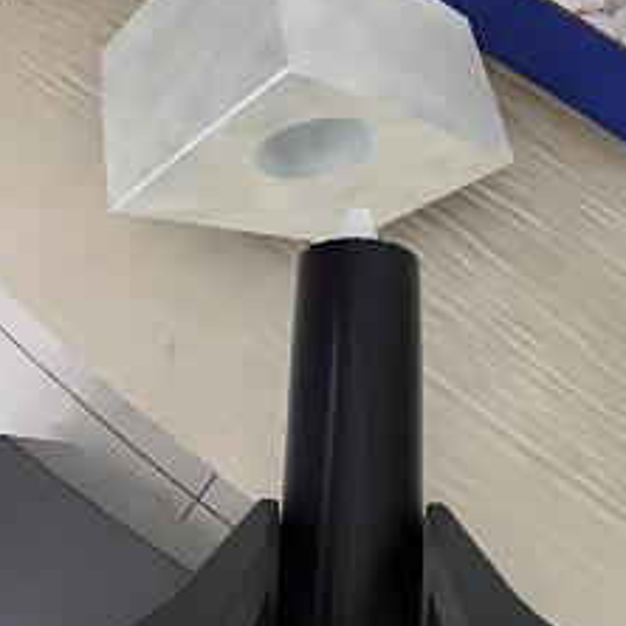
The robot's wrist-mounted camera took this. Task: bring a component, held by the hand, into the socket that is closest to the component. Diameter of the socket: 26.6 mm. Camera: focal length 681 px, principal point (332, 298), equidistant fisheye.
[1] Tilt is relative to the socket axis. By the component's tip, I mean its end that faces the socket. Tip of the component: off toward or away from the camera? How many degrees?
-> Away, 11°

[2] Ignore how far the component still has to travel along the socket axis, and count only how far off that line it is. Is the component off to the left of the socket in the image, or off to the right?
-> It's off to the right.

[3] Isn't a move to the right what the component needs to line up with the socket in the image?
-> No

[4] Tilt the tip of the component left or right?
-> Left
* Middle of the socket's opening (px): (317, 150)
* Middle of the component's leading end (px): (359, 213)
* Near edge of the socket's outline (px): (309, 120)
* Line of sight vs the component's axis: 59°
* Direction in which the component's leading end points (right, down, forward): [0.03, -0.91, 0.40]
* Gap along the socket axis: 16 mm
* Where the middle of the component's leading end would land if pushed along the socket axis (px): (343, 141)
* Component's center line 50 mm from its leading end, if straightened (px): (413, 467)
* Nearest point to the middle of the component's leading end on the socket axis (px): (332, 221)
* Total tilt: 16°
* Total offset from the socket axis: 6 mm
